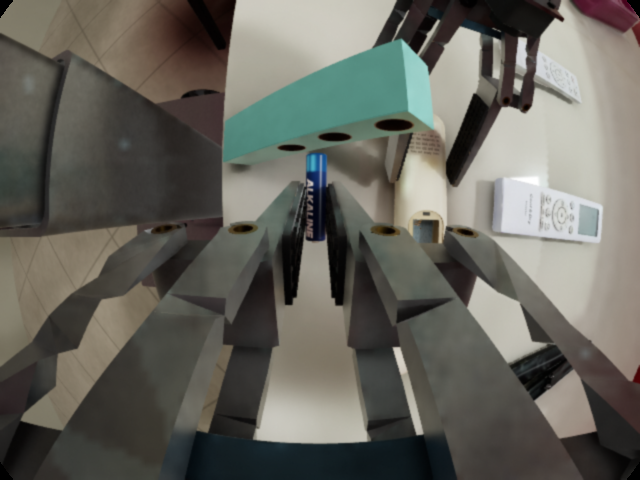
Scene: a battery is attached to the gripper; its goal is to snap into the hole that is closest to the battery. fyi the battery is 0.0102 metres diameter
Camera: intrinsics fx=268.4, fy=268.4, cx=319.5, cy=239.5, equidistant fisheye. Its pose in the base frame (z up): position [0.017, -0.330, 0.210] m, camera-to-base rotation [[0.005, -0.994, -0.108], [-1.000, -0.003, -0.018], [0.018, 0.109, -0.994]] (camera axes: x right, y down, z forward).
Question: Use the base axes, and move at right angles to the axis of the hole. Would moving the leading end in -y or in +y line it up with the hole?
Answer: -y
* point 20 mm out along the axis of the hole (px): (334,176)
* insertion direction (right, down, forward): [0.01, -0.99, -0.11]

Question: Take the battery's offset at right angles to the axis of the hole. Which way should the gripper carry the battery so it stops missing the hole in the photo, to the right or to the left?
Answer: It should carry it to the right.

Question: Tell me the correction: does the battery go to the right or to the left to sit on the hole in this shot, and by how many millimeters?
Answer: To the right, 9 millimeters

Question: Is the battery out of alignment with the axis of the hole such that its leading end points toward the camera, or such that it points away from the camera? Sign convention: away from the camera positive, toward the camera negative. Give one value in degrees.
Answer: -1
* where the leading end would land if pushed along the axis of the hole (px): (316,138)

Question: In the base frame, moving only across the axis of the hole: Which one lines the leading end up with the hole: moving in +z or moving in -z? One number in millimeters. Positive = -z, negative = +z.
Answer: -3
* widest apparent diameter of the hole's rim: 32 px
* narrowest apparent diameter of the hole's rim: 8 px
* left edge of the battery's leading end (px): (306,154)
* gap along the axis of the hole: 8 mm
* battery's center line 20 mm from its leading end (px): (316,193)
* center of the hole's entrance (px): (334,137)

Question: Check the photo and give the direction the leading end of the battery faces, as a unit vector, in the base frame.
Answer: [1.00, -0.01, 0.02]

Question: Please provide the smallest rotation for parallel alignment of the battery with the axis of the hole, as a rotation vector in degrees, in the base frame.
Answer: [0, 1, 0]
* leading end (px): (316,154)

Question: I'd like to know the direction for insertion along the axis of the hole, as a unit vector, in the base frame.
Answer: [1.00, 0.00, 0.00]
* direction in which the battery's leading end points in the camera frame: [0.01, -0.99, -0.12]

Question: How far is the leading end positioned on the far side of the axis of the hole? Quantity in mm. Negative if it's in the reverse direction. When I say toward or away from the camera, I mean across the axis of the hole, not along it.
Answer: +2

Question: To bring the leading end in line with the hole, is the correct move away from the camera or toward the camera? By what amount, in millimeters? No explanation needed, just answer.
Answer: 2 mm toward

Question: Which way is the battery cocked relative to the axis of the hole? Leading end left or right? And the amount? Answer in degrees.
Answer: 0 degrees
